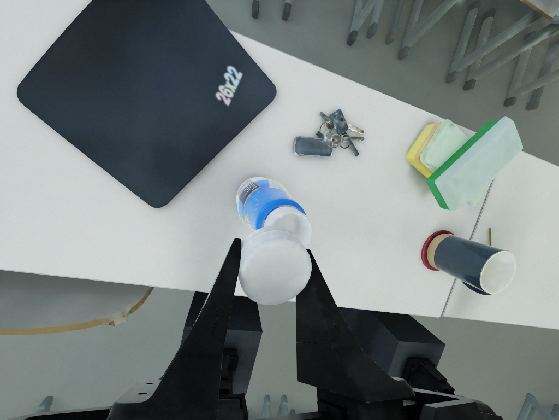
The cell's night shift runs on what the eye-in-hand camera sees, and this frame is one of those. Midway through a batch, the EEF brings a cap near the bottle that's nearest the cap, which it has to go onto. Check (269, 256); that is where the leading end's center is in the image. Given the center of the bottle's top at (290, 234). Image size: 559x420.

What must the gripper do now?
Swing the cap's rear end 3° left and 6° up in the image, pivoting on its leading end. Shift the cap 18.9 mm right and 7.1 mm up in the image. Then push it straight on.
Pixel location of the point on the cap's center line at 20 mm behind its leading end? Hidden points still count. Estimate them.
(278, 274)
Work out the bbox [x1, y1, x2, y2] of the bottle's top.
[268, 211, 312, 255]
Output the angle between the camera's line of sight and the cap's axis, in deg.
32°
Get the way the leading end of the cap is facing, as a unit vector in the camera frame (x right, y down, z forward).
[-0.27, -0.29, 0.92]
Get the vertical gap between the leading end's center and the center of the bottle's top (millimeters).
19.9 mm
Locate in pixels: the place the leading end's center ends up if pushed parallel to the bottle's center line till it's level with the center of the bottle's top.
(264, 245)
